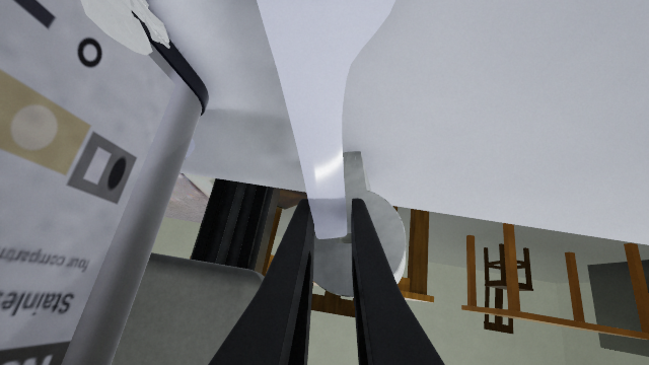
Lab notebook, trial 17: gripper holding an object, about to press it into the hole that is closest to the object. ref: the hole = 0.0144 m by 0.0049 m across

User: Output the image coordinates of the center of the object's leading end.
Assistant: (331, 236)
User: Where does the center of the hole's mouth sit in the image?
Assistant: (349, 238)
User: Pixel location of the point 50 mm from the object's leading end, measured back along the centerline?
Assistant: (328, 178)
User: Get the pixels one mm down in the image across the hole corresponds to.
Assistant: 2.2
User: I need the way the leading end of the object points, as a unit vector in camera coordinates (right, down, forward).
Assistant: [0.04, 0.46, 0.89]
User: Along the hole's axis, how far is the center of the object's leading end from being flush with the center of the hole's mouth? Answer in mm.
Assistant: 17 mm
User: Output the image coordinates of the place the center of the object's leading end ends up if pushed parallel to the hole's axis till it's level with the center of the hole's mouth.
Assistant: (340, 244)
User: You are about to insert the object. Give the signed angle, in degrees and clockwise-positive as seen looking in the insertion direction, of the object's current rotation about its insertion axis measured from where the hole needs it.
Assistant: -9°
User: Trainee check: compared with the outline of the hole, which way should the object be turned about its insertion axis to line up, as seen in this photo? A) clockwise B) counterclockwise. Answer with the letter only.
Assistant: A
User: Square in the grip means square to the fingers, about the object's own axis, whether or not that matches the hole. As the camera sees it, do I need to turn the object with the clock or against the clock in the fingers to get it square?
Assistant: with
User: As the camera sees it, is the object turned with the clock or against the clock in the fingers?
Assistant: against
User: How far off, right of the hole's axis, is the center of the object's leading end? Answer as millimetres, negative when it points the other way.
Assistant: -5
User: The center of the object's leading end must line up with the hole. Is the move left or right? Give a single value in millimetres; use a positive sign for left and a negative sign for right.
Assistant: -5
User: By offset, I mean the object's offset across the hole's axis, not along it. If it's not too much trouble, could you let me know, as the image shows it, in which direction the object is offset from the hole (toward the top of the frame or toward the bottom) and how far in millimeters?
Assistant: Toward the bottom of the frame, 3 mm
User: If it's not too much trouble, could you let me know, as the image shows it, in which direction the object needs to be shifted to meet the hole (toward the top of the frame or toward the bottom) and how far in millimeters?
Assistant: Toward the top of the frame, 3 mm
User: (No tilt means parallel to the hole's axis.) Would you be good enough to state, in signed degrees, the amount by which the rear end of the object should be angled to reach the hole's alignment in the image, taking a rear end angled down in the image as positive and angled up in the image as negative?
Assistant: +4°
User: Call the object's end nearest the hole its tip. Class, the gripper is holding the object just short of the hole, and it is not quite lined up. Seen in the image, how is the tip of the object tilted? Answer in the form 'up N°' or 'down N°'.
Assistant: down 4°
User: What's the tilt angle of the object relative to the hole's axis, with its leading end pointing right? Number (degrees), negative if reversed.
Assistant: -12
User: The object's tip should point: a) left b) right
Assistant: b
